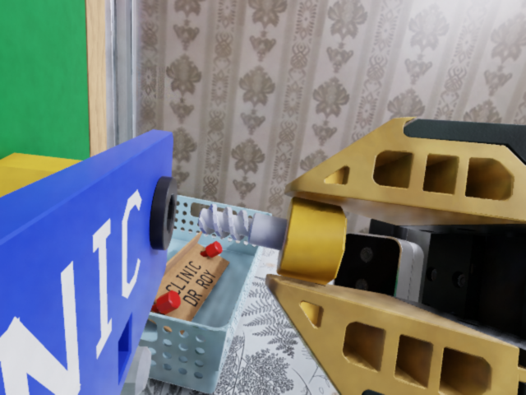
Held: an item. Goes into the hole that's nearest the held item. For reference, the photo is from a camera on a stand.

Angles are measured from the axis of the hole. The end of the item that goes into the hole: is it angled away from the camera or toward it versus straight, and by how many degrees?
Away from the camera, 10°
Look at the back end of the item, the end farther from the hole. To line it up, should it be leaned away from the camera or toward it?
Away
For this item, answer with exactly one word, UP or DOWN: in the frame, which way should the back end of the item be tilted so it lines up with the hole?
UP
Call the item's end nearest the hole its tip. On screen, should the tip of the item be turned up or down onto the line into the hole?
down
